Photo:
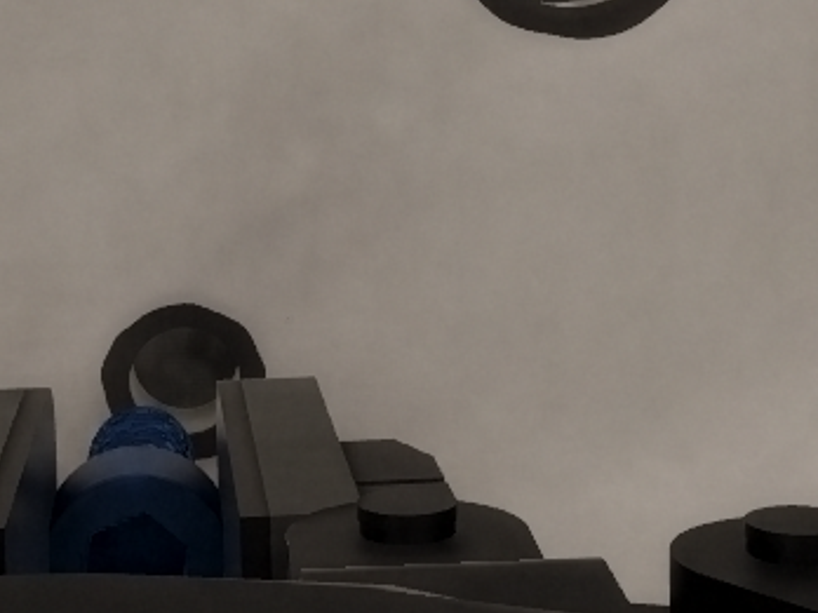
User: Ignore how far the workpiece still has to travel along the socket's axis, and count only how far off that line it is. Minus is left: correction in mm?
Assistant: 3.3 mm

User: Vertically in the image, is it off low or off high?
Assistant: Low

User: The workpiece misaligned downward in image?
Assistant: Yes
